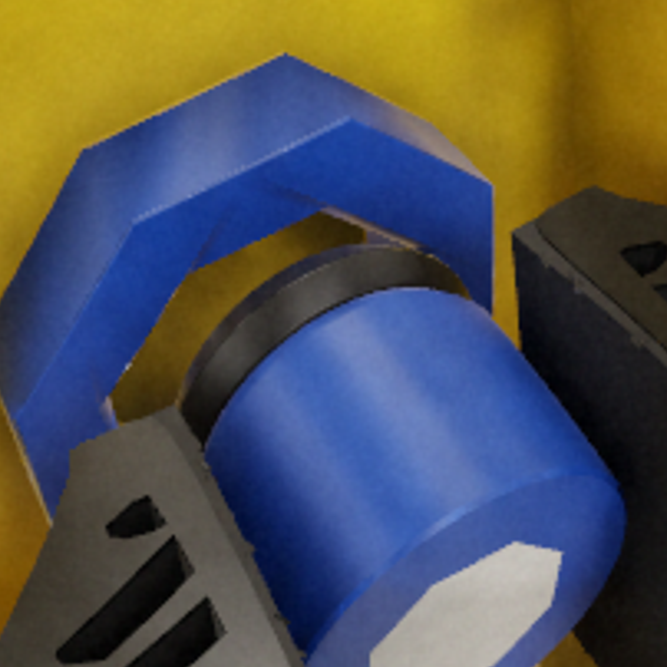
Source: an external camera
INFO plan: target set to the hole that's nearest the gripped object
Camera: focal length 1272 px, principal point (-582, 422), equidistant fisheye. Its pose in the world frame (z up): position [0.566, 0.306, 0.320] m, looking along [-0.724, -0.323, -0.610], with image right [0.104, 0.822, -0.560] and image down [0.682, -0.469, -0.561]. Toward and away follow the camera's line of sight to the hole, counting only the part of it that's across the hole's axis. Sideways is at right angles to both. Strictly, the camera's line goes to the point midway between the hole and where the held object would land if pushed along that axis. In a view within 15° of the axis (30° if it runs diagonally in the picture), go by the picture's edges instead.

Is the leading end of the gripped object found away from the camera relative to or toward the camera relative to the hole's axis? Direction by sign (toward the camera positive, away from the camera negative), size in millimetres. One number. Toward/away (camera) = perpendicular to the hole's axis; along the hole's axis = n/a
4.4

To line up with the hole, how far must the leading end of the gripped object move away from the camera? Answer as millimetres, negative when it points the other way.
4.4

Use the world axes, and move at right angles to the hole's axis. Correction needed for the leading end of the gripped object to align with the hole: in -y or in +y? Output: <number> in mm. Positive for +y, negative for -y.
-0.5

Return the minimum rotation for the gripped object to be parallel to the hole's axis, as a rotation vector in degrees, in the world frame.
[0, 0, 0]

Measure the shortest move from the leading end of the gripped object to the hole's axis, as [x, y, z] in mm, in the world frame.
[0.4, -0.5, -4.8]

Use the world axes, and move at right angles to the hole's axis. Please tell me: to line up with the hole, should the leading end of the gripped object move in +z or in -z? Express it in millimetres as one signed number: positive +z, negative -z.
-4.8
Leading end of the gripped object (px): (309, 375)
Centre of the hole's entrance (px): (279, 383)
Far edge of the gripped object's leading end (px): (359, 455)
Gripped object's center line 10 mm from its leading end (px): (387, 495)
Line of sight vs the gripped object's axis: 53.3 deg
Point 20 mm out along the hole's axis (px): (422, 621)
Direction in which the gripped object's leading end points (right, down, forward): [0.01, -0.67, 0.74]
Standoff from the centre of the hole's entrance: 4.4 mm
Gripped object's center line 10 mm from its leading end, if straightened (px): (387, 494)
